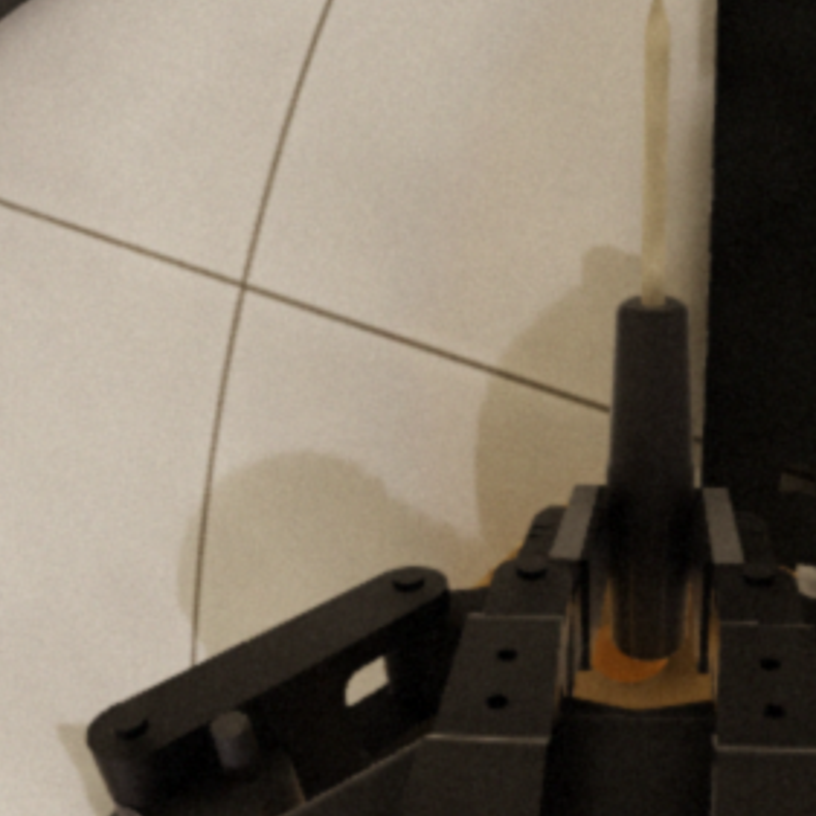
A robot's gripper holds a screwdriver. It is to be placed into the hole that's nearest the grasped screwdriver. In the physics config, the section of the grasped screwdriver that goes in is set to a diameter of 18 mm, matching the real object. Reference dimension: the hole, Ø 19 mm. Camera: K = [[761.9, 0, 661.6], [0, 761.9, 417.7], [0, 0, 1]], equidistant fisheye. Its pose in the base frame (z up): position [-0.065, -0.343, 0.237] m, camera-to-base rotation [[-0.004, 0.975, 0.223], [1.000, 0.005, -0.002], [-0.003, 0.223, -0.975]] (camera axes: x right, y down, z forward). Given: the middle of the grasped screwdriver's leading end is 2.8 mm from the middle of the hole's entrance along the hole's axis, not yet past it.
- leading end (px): [648, 641]
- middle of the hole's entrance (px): [628, 650]
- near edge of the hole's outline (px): [627, 682]
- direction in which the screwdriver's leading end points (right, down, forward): [-0.02, 0.89, 0.46]
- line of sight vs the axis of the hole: 38.2°
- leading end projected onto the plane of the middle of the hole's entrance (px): [648, 649]
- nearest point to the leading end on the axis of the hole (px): [628, 642]
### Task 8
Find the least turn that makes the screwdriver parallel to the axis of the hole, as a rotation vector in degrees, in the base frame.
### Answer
[0, 7, -1]
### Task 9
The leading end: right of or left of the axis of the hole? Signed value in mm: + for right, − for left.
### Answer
5
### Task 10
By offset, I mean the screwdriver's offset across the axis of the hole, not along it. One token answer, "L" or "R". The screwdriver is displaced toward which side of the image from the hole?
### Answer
R
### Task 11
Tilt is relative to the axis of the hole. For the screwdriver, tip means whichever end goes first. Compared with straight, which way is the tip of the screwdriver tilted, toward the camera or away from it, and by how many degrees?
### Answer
Toward the camera, 6.9°
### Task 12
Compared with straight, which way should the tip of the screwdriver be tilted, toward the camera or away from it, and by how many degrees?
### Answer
Away from the camera, 6.9°
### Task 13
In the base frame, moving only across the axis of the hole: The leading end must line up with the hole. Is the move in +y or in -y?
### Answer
-y
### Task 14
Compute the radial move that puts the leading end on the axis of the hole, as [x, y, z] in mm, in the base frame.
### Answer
[0.0, -4.6, 0.5]
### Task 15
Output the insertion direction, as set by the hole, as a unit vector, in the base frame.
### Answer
[0.93, -0.04, -0.36]
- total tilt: 7.0°
